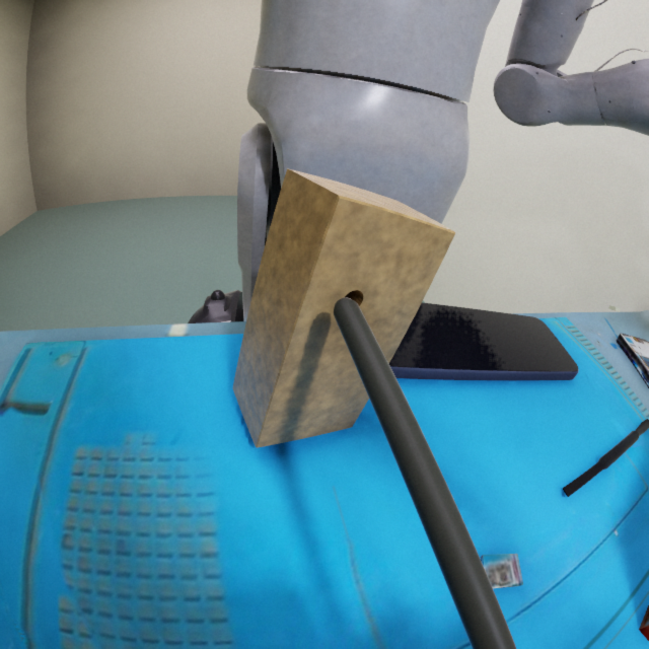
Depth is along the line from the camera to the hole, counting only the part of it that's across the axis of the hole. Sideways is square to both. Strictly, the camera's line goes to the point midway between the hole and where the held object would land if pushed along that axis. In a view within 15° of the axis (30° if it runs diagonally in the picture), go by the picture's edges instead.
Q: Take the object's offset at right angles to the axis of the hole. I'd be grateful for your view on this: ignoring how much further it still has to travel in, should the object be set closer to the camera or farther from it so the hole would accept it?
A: farther
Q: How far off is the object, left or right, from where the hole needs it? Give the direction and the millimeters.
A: 2.2 mm left
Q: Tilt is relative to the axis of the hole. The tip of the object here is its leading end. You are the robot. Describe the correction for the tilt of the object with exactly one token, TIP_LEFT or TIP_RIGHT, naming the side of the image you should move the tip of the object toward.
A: TIP_LEFT
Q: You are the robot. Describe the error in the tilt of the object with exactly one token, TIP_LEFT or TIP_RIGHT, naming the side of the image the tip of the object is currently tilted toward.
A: TIP_RIGHT
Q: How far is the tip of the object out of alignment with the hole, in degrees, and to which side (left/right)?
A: 12 degrees, right
